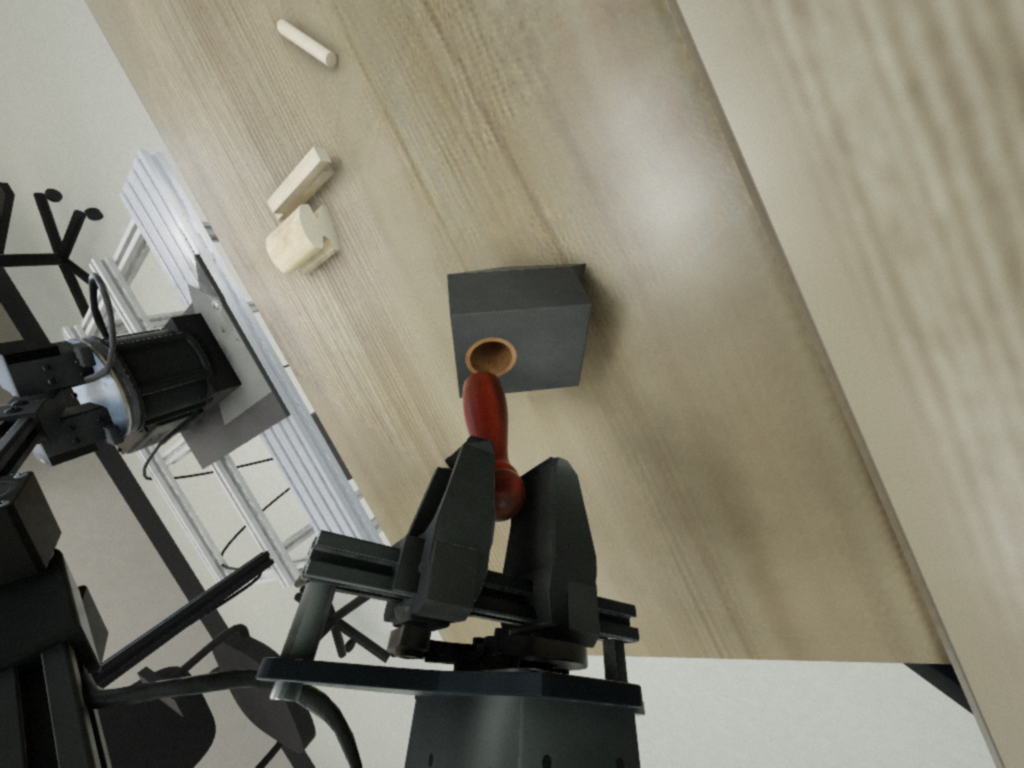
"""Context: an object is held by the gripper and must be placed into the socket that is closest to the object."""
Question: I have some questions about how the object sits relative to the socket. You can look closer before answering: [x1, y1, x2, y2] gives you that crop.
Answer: [330, 270, 600, 540]
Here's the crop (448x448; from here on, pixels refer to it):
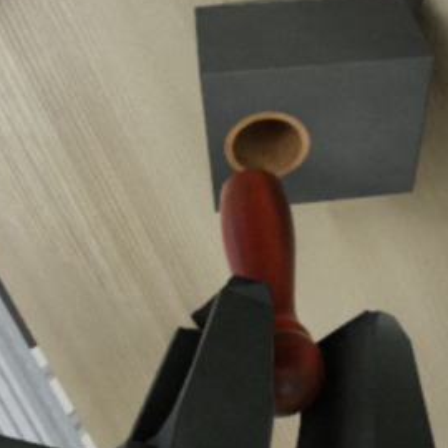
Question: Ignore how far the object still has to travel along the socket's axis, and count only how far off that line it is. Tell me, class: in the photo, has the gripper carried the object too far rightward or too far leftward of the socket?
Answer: It has carried it too far leftward.
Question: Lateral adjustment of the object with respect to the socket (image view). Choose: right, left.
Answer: Right
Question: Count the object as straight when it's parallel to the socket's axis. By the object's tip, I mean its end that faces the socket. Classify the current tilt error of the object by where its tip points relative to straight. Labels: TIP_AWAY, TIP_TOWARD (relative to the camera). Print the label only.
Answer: TIP_AWAY
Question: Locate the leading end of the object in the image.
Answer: [252, 194]
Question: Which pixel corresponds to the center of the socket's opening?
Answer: [267, 146]
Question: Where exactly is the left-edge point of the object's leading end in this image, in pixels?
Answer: [220, 199]
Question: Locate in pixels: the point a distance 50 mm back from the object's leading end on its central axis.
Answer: [271, 323]
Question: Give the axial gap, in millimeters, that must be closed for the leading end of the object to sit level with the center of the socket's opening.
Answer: 19 mm
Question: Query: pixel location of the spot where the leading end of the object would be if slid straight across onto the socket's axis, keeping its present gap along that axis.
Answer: [275, 190]
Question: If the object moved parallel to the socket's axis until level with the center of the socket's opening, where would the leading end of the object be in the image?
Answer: [246, 150]
